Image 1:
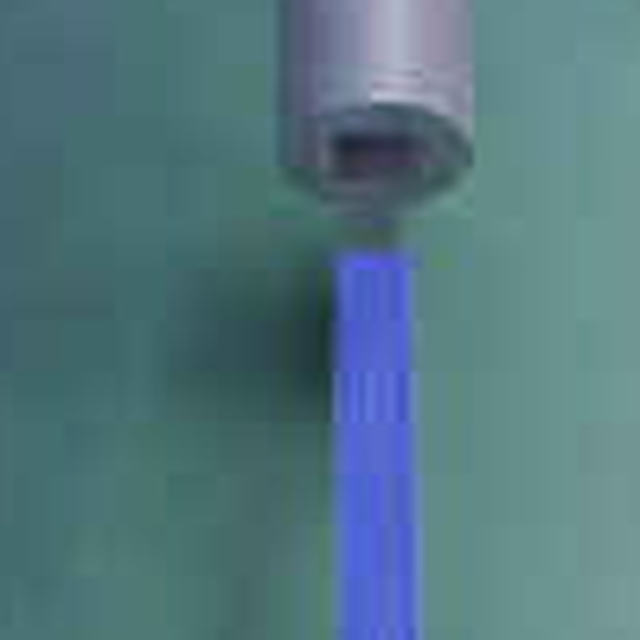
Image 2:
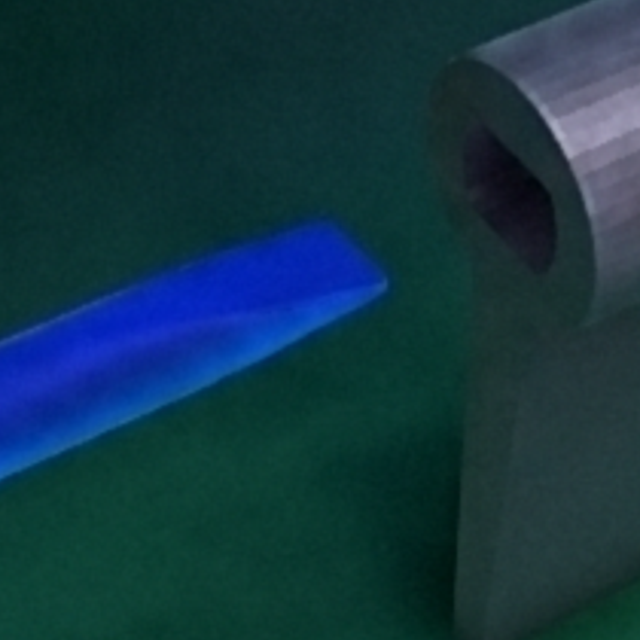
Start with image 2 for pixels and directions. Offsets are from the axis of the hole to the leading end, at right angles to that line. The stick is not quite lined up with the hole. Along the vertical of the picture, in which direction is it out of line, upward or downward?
Upward
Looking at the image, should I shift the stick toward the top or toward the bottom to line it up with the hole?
Shift it toward the bottom of the image.
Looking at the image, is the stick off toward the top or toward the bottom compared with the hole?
It's off toward the top of the image.
